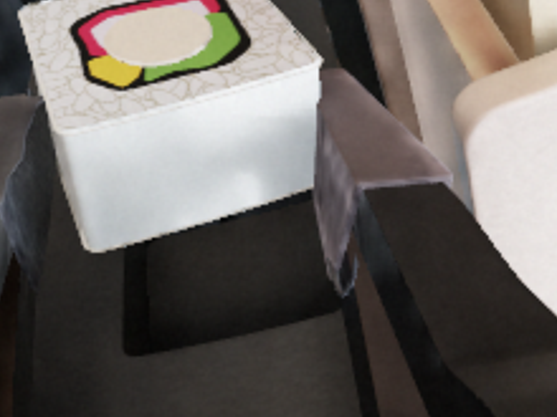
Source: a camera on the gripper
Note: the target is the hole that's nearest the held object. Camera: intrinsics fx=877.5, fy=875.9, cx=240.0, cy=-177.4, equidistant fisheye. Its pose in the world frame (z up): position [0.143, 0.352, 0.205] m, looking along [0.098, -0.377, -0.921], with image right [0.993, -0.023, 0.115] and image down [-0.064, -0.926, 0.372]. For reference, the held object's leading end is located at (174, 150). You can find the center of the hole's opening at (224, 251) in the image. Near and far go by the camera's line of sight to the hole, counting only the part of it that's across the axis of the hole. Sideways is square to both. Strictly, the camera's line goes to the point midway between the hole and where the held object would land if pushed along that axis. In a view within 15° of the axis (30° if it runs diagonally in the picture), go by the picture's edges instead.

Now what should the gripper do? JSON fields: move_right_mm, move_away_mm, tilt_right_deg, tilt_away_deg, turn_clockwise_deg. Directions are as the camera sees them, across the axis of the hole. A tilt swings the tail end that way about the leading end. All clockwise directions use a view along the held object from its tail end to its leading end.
{"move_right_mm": -0.1, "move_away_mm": 0.0, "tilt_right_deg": -13, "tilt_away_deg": -2, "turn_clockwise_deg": 17}

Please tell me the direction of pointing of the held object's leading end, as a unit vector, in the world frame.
[0.05, -1.00, 0.08]

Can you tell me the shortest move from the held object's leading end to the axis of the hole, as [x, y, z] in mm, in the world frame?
[-0.1, 0.0, 0.1]

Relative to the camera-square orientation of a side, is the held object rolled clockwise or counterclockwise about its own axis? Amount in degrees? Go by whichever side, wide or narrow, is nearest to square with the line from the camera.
12 degrees counterclockwise

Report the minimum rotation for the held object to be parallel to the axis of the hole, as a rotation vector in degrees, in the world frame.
[5, 1, 12]
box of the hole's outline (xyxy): [122, 152, 348, 359]
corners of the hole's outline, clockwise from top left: (123, 200), (311, 152), (348, 308), (122, 359)
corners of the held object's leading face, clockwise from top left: (39, 115), (241, 63), (333, 183), (87, 258)
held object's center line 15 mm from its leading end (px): (163, 73)
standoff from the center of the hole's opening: 0.0274 m
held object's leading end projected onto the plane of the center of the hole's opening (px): (224, 251)
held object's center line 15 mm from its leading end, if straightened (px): (142, 81)
